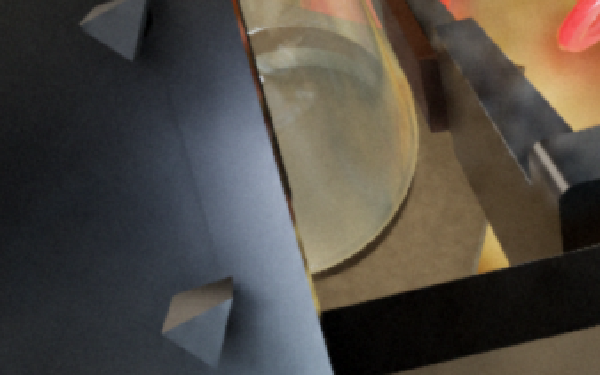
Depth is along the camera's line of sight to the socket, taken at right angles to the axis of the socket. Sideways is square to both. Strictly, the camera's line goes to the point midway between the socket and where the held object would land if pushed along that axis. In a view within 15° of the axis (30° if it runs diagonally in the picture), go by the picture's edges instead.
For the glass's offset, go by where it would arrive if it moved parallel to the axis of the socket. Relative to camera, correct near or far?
Far
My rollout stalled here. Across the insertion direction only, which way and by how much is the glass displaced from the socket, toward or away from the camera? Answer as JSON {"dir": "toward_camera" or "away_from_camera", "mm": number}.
{"dir": "toward_camera", "mm": 4.6}
